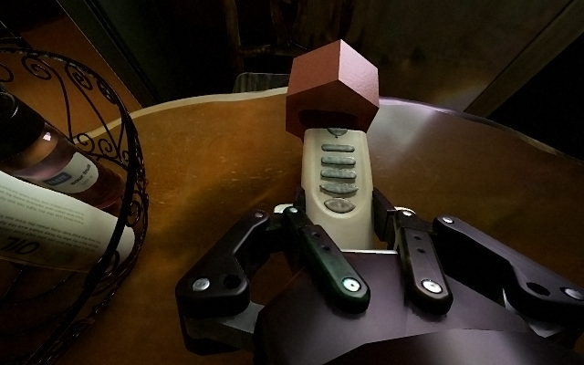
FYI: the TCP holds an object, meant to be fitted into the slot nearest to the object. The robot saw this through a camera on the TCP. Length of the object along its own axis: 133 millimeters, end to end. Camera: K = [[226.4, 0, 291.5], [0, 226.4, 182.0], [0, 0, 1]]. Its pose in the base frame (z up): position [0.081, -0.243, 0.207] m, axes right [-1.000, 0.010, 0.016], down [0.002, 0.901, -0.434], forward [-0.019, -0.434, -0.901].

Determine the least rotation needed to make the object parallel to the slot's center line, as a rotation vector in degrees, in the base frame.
[3, 0, -5]

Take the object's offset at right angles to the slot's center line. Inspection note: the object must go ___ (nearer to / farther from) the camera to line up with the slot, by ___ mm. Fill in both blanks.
Farther from, 5 mm

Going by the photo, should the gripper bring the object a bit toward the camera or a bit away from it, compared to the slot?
A bit away from the camera, 5 mm.

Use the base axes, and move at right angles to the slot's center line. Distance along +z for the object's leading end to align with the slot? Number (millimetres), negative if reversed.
-6

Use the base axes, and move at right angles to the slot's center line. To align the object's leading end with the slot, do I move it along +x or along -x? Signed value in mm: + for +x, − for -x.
5

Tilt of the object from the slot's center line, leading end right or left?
left

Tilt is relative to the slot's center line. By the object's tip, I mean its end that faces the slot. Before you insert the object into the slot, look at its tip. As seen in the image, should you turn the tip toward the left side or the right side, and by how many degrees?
The right side, 5 degrees

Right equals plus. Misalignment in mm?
6 mm

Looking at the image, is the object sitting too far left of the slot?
No

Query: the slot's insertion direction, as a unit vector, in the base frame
[-0.14, -0.99, 0.00]

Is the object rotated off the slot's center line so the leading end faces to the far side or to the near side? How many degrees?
near side, 4°

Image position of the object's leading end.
x=333, y=135

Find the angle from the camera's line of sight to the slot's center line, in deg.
48°

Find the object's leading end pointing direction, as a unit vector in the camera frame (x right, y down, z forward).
[0.04, -0.92, 0.39]

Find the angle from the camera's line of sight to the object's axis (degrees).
56°

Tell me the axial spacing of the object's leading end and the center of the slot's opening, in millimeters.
19 mm

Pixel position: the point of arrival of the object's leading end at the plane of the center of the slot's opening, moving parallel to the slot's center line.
x=335, y=117
